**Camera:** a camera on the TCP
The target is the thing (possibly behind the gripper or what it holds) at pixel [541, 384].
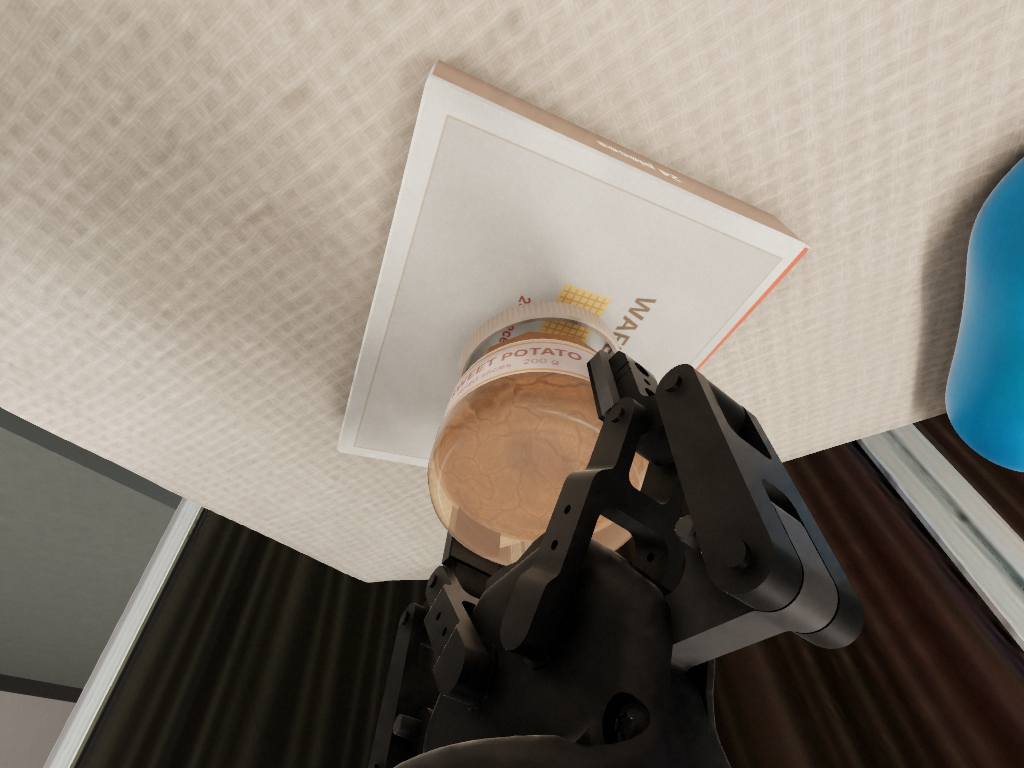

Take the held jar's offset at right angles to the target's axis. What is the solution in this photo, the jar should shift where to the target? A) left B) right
B

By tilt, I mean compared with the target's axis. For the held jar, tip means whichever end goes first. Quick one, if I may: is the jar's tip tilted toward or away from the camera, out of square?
Away

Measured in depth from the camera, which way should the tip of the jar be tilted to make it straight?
Toward the camera

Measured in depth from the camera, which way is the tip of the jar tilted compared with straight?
Away from the camera

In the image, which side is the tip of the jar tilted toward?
Right
